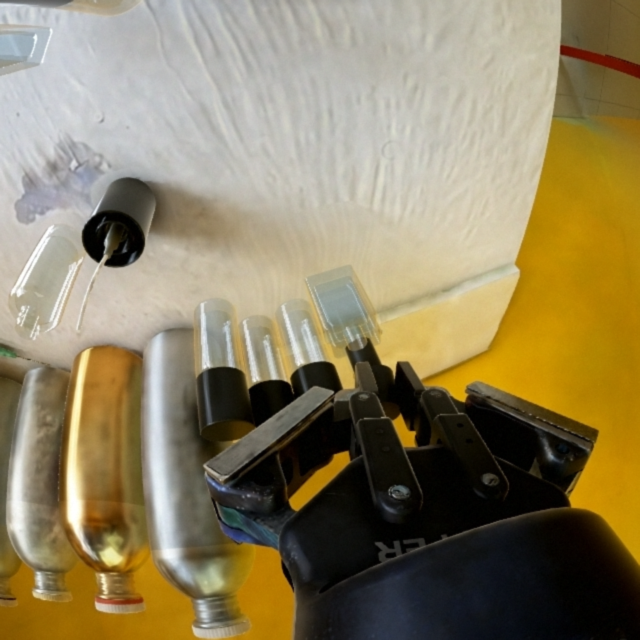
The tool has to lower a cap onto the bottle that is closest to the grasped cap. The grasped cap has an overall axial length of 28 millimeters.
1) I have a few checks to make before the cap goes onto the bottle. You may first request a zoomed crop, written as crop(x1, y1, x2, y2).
crop(320, 310, 430, 420)
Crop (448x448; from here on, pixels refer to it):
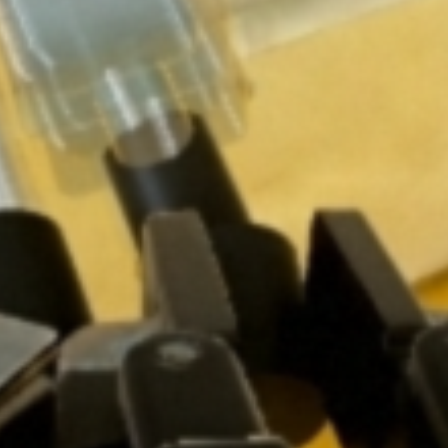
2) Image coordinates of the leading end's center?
x=233, y=270
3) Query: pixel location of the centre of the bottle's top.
x=154, y=142
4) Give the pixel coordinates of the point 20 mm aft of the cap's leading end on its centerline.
x=252, y=377
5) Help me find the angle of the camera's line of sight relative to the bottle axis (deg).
59°
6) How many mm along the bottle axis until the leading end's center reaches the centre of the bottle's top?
23 mm
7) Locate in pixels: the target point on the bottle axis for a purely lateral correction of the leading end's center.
x=209, y=270
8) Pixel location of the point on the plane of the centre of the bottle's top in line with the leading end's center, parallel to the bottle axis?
x=178, y=144
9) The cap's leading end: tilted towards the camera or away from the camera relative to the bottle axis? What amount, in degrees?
away, 19°
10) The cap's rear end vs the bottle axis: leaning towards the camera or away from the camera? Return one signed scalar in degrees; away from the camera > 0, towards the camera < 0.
-19
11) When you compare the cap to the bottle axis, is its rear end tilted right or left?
left
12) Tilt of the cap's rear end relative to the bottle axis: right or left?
left
